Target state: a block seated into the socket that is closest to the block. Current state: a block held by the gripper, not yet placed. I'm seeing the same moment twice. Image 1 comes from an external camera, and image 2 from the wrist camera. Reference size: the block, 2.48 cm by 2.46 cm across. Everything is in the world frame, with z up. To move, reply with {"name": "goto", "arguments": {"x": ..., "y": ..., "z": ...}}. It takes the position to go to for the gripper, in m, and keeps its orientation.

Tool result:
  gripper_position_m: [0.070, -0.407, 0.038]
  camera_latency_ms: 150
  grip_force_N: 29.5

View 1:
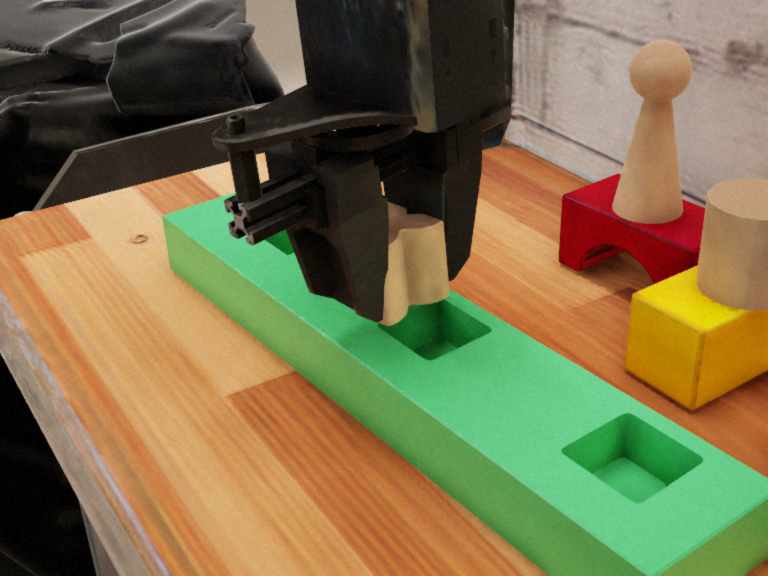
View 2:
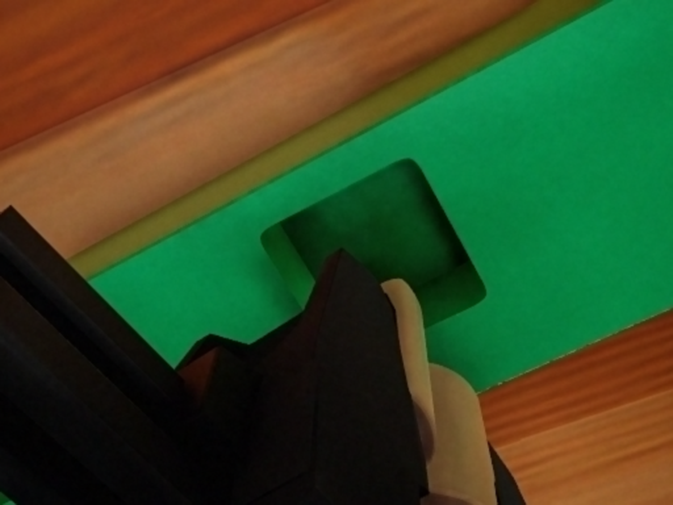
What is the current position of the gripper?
[0.070, -0.407, 0.038]
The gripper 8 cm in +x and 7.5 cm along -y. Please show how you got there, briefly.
Now at [0.070, -0.407, 0.038]
Move by [0.080, -0.075, 0.000]
x: 0.070 + 0.080 = 0.150
y: -0.407 - 0.075 = -0.482
z: 0.038 + 0.000 = 0.038
Answer: {"name": "goto", "arguments": {"x": 0.150, "y": -0.482, "z": 0.038}}
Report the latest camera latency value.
150 ms
